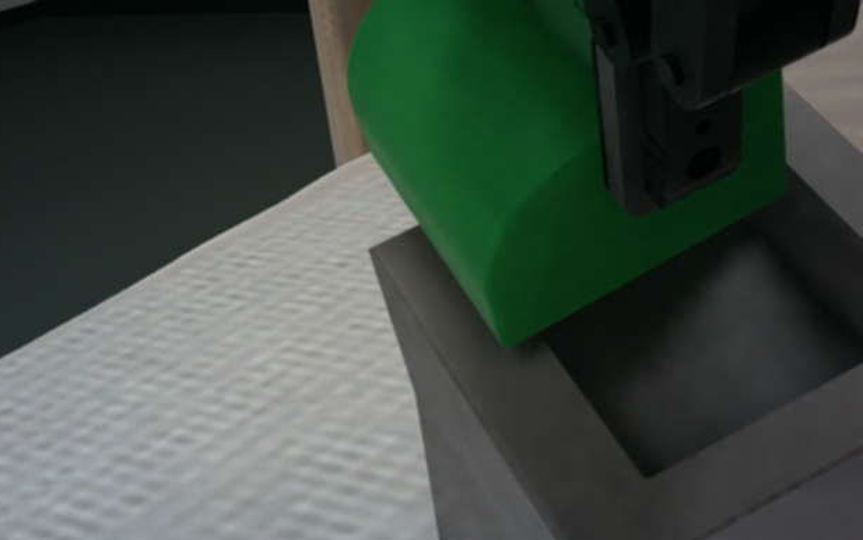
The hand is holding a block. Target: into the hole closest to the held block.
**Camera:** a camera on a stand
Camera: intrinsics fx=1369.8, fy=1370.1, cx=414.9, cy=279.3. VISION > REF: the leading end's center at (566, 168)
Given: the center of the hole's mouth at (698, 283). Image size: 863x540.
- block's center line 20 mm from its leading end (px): (550, 100)
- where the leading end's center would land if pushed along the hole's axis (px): (570, 199)
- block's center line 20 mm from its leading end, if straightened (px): (556, 96)

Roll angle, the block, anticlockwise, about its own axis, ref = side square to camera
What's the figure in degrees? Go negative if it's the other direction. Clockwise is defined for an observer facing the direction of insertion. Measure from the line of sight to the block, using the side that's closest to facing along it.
20

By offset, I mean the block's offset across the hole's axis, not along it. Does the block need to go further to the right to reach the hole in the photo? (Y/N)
Y

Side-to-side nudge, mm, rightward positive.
23.4 mm

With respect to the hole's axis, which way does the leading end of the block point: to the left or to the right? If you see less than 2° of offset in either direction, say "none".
right

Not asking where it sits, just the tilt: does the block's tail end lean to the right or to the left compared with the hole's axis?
left

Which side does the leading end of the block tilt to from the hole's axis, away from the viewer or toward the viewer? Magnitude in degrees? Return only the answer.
2° away

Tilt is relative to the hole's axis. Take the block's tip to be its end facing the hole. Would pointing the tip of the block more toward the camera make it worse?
No

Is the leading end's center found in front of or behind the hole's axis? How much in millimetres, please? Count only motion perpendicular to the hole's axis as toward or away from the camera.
24.7 mm behind

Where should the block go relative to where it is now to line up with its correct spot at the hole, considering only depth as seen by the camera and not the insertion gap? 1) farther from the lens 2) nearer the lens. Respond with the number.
2
